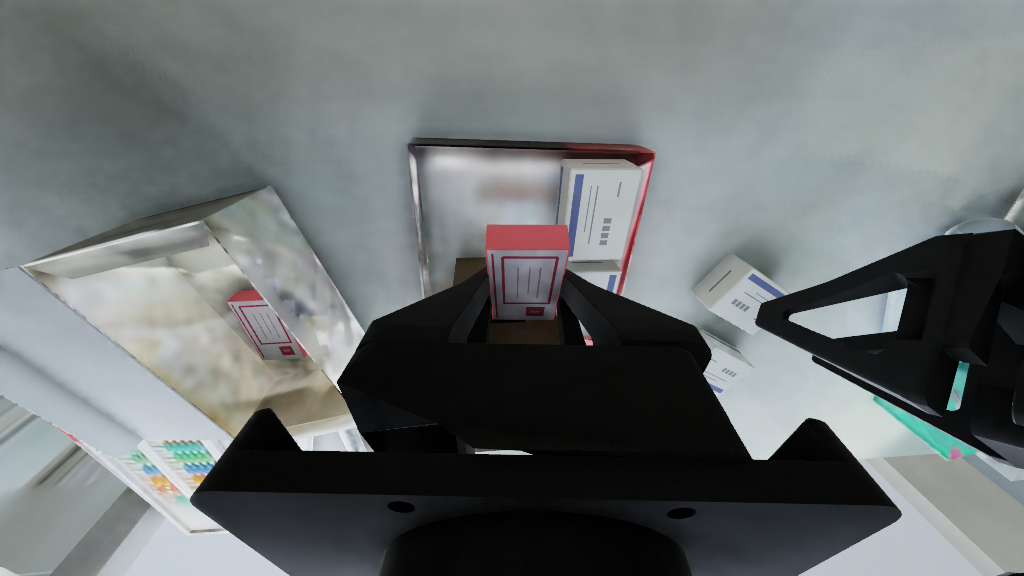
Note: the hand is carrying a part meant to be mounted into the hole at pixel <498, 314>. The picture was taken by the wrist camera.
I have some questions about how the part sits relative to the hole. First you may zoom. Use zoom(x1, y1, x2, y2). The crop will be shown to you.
zoom(430, 160, 610, 340)
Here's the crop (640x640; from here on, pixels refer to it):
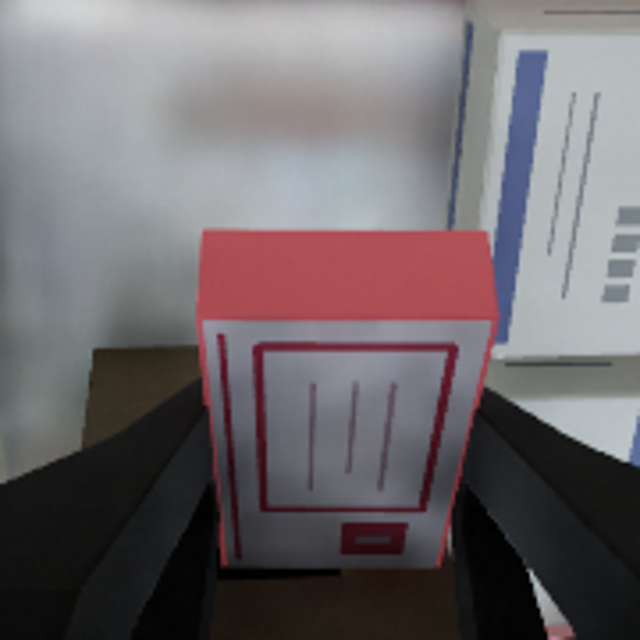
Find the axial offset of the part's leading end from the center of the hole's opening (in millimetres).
4 mm
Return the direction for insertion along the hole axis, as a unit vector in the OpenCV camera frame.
[-0.02, 0.84, 0.54]
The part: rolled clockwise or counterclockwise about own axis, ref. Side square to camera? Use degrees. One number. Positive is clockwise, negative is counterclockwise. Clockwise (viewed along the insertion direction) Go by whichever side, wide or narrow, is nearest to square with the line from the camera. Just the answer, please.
-4
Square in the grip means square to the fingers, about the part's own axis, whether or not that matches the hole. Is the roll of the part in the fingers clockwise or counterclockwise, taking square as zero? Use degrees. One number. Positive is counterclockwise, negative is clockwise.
+1
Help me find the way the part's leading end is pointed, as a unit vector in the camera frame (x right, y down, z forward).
[0.00, 0.55, 0.84]
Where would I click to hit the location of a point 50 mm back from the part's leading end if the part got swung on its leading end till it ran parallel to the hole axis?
[349, 184]
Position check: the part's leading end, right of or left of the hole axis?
Right
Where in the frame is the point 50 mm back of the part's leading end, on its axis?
[345, 291]
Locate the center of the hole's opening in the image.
[241, 551]
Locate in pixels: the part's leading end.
[330, 530]
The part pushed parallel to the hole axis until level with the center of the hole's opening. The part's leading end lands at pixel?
[329, 554]
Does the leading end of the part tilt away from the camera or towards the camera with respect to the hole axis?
Away
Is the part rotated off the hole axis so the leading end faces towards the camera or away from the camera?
Away
